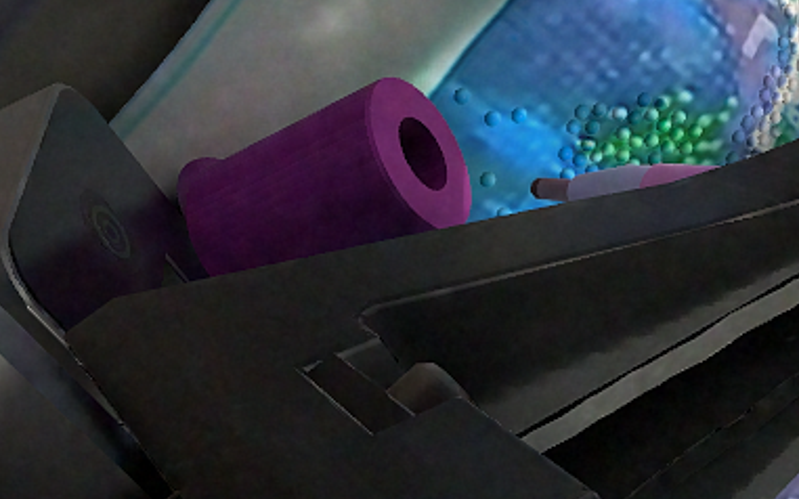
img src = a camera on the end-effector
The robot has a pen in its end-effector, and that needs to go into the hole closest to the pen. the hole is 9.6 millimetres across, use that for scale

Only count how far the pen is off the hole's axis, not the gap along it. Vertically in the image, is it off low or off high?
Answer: Low
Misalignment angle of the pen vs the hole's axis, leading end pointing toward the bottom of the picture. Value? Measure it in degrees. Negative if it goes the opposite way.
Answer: -20
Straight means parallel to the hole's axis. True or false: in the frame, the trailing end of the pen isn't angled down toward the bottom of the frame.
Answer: False
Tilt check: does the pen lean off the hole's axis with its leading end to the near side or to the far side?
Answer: Far side
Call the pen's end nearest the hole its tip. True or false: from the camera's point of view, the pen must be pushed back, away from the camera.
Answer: True
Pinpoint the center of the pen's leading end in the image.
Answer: [536, 188]
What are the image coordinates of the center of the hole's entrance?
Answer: [423, 153]
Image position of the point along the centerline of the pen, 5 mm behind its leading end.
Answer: [570, 190]
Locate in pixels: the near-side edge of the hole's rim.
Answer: [405, 160]
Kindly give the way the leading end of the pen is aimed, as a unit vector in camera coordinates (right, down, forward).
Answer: [-0.80, -0.08, 0.59]
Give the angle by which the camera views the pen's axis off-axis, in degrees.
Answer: 50 degrees
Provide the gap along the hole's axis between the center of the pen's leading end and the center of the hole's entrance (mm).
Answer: 12.7 mm
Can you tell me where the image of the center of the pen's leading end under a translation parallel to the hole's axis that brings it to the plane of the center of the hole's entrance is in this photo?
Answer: [445, 227]
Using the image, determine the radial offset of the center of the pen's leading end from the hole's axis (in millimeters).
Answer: 9.6 mm
